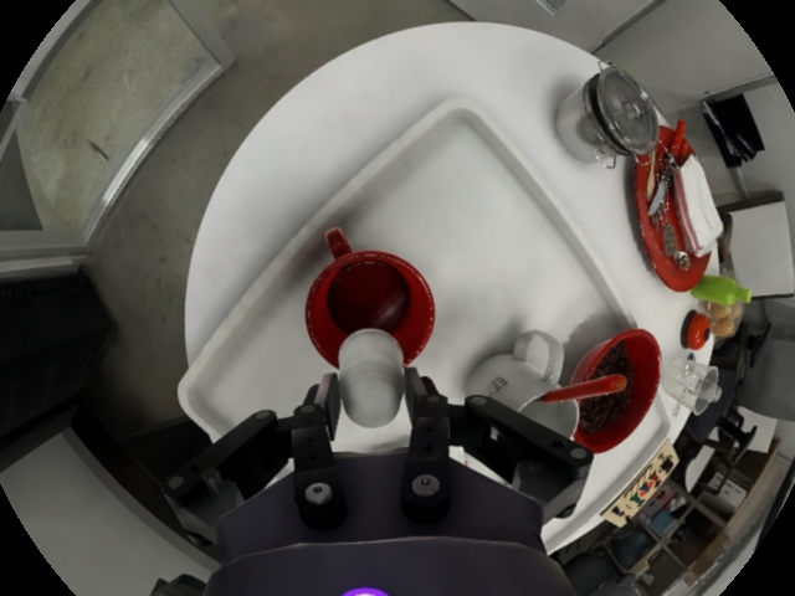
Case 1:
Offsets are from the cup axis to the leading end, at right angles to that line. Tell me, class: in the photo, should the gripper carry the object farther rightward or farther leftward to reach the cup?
It should carry it farther rightward.
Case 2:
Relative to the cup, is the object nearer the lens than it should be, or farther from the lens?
Farther
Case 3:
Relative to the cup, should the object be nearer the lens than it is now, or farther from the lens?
Nearer
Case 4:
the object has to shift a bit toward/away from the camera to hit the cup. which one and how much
toward, 29.5 mm
